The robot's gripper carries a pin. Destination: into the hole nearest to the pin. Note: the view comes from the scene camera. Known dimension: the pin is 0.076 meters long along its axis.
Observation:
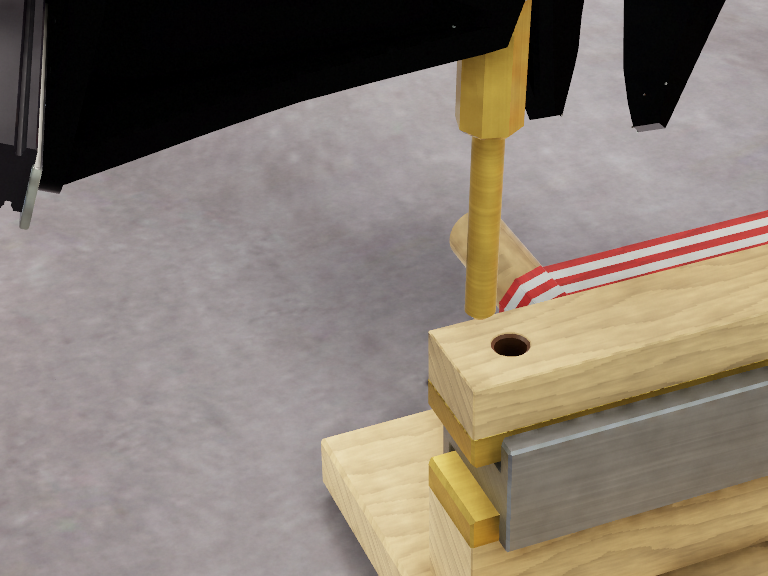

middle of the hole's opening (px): (510,344)
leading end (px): (479,314)
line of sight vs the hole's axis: 54°
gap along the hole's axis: 10.8 mm
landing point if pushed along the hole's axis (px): (479,360)

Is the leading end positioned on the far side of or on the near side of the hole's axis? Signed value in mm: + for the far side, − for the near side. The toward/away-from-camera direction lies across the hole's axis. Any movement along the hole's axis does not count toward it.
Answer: -5.6

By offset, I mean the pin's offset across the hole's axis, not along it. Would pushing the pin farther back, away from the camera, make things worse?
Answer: No

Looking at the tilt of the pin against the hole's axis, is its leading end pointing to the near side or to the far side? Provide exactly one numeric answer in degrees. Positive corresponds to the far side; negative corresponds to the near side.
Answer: 2

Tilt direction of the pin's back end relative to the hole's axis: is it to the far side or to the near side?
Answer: near side

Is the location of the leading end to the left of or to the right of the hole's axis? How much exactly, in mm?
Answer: left, 6.1 mm

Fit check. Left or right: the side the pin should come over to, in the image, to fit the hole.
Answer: Right

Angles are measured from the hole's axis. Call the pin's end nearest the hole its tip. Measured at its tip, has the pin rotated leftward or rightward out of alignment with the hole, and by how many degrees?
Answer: Leftward, 2°

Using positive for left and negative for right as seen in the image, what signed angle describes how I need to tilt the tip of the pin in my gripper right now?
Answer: -2°
